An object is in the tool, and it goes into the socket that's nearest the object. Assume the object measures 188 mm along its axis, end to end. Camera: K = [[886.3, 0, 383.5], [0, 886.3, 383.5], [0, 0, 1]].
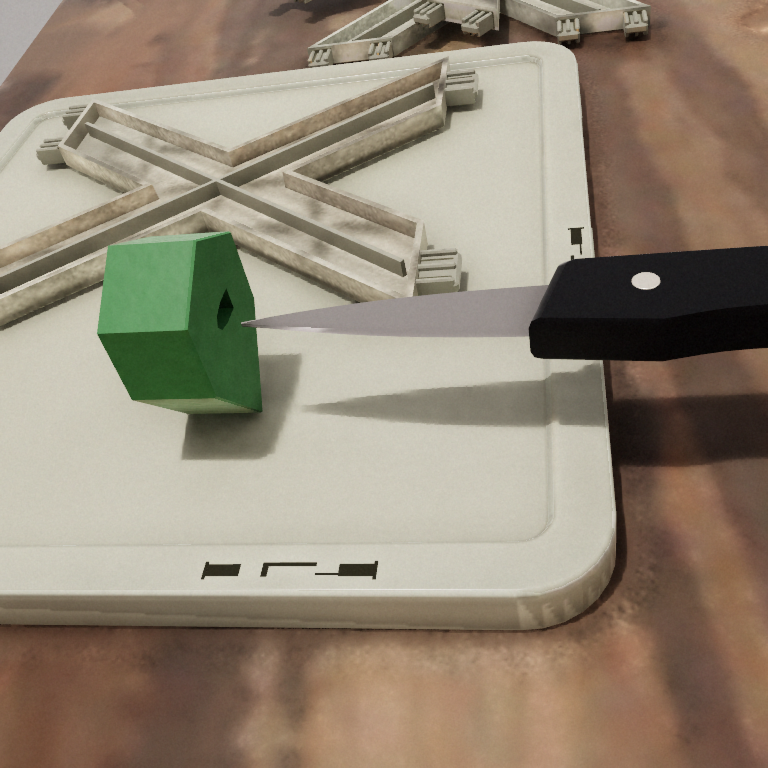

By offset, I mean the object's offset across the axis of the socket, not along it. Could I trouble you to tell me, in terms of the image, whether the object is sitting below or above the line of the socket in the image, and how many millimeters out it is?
Below, 3.0 mm
